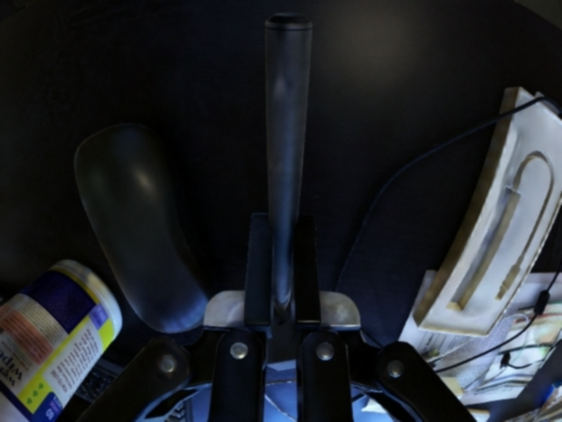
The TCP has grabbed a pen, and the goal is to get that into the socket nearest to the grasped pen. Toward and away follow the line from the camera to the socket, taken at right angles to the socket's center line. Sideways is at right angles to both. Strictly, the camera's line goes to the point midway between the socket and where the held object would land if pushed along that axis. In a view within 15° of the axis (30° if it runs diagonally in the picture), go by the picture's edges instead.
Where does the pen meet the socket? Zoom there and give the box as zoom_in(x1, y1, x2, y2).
zoom_in(240, 250, 340, 350)
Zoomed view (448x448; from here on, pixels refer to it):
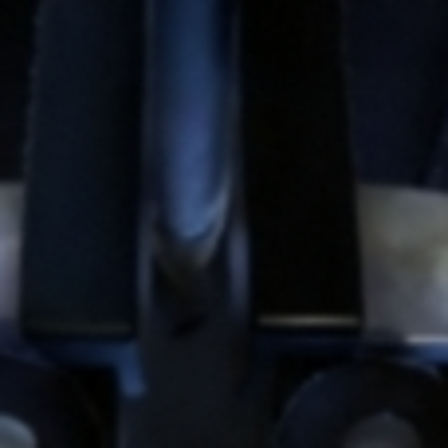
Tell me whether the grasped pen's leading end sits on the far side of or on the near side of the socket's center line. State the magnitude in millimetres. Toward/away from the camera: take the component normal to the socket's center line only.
far side, 1.1 mm
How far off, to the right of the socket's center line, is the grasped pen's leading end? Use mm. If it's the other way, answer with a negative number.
3.2
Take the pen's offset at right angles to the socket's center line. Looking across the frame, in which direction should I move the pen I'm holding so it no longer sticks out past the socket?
To the left.
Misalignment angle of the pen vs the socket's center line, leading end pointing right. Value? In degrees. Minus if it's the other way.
-11
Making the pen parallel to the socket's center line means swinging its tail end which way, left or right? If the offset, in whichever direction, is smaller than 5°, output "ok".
left
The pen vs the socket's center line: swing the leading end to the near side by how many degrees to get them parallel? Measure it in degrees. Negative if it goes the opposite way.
0
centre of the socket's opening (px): x=168, y=295
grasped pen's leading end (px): x=183, y=269
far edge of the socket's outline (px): x=147, y=258
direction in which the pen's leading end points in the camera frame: [-0.01, 0.68, 0.74]
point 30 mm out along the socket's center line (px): x=120, y=217
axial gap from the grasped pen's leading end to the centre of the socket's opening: 2.8 mm
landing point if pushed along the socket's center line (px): x=186, y=275
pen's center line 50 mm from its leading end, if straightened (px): x=95, y=103
